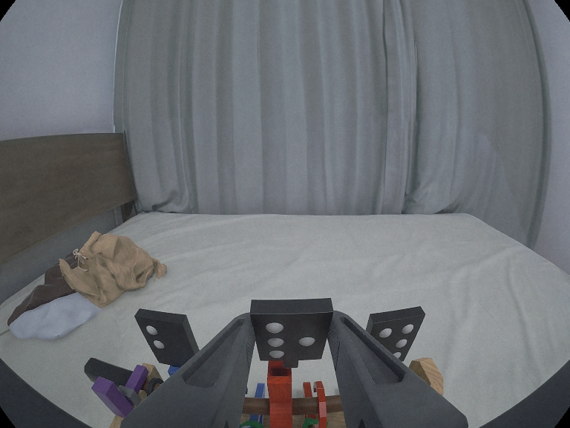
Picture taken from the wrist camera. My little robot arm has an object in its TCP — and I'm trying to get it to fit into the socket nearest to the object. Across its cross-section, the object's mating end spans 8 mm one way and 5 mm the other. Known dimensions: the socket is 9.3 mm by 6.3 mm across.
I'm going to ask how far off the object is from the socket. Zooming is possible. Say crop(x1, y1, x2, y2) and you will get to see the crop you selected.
crop(240, 290, 340, 390)
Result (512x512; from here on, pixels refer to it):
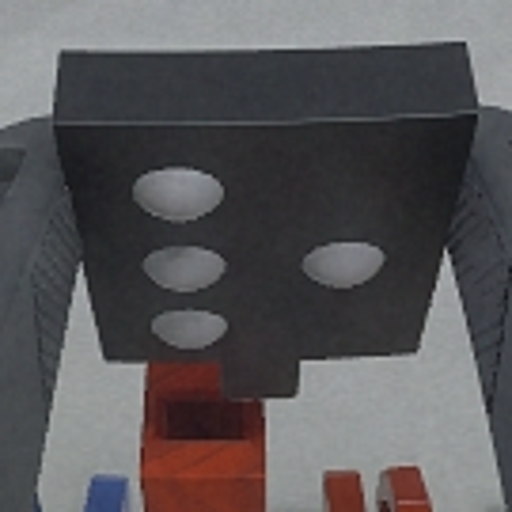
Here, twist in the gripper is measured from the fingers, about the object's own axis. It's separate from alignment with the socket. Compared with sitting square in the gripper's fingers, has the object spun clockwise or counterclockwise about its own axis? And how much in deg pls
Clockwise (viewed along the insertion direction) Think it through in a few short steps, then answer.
Across its lower end, its midline runs from (225, 388) to (291, 386)
Square in the fingers, that would run from (225, 387) to (291, 387)
So it's rolled about 1° counterclockwise
Answer: Counterclockwise, 1°
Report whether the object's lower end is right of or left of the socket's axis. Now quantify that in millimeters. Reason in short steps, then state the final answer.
Lower end at (258, 387), socket at (203, 415)
Gap along the axis ≈ 10.9 mm
Pushed straight in, it lands at (259, 442)
Its miss has a component of 54.6 px right
Scale that way ≈ 8.85 px/mm
Offset = 54.6 / 8.85 = 6.2 mm
Answer: Right, 6.2 mm
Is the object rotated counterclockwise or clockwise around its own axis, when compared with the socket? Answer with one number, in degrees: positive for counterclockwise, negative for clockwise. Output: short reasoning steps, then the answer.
Across its lower end, its midline runs from (225, 388) to (291, 386)
Matched to the socket, that would run from (225, 388) to (291, 387)
So it's rolled about 1° counterclockwise
Answer: 1
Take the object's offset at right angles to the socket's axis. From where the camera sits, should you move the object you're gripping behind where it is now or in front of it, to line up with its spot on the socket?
Behind
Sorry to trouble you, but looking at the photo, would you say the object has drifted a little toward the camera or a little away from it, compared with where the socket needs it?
toward
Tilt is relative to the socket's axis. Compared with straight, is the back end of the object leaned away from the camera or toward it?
Toward the camera
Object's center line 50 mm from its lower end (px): (264, 139)
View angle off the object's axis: 22°
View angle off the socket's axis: 36°
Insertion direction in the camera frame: [0.02, 0.96, 0.28]
